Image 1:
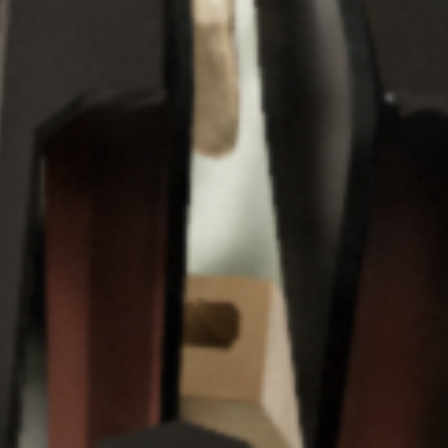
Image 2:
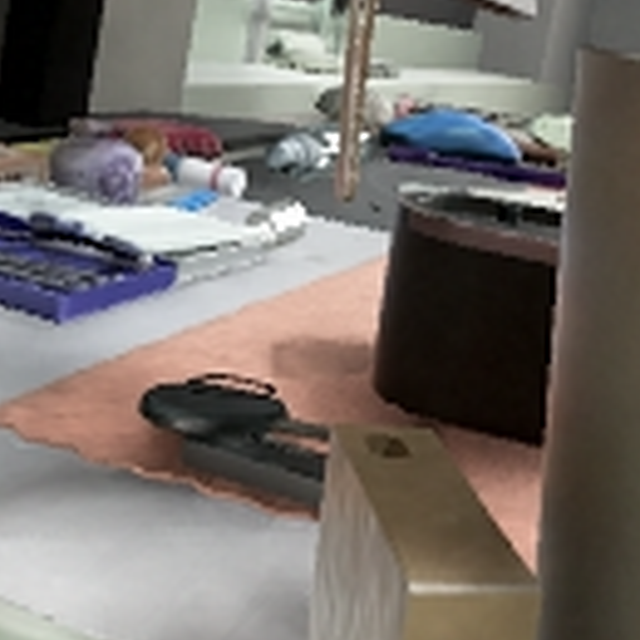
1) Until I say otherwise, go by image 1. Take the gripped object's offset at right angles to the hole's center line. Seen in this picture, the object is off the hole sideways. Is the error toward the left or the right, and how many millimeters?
Toward the right, 9 mm
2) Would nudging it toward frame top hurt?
Yes
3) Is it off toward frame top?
Yes
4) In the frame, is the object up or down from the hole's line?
It's up from the line in the frame.
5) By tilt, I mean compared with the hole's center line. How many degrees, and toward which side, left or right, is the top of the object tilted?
15 degrees, right
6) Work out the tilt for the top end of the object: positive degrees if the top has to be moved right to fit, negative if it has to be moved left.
-15°
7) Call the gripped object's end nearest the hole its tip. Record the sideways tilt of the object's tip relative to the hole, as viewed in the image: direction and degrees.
Left, 15°
